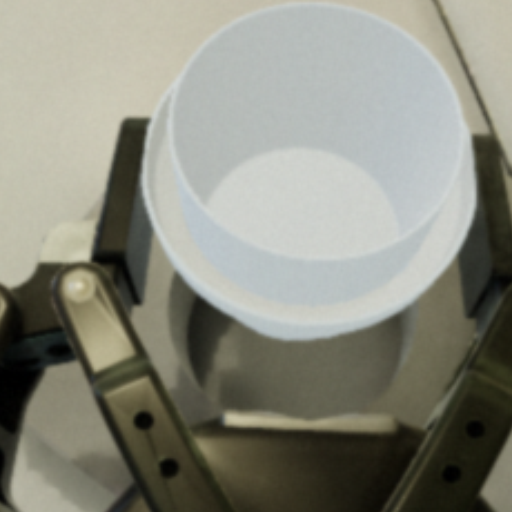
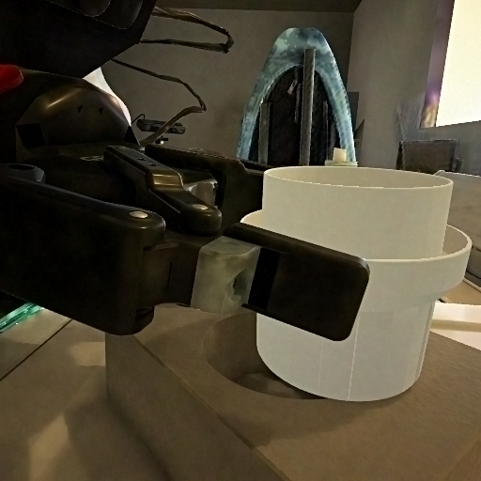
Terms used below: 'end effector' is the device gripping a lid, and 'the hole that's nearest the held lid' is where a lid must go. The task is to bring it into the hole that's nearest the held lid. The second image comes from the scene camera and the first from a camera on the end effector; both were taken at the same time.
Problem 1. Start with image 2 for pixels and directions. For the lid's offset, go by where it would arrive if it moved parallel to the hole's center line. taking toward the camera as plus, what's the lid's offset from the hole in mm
+4 mm
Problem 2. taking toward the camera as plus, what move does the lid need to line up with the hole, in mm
-4 mm
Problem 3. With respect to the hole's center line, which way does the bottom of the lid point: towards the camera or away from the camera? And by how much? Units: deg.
3.8° away
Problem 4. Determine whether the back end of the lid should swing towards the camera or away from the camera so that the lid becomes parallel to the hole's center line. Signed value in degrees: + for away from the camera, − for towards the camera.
3.8
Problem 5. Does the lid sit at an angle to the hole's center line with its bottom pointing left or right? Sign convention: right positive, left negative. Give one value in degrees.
1.1
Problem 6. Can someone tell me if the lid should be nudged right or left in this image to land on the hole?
It should be nudged left.
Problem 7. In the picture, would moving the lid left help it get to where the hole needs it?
Yes
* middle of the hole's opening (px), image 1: [292, 304]
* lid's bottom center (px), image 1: [299, 238]
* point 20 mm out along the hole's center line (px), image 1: [290, 281]
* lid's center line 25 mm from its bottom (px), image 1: [305, 201]
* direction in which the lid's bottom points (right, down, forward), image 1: [-0.06, 0.50, 0.87]
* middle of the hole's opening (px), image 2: [287, 345]
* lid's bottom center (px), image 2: [334, 350]
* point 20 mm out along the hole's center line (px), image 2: [292, 297]
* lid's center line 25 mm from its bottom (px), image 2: [341, 288]
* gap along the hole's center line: 3 mm
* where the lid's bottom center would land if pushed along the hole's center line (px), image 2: [333, 357]
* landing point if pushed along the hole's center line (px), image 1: [299, 242]
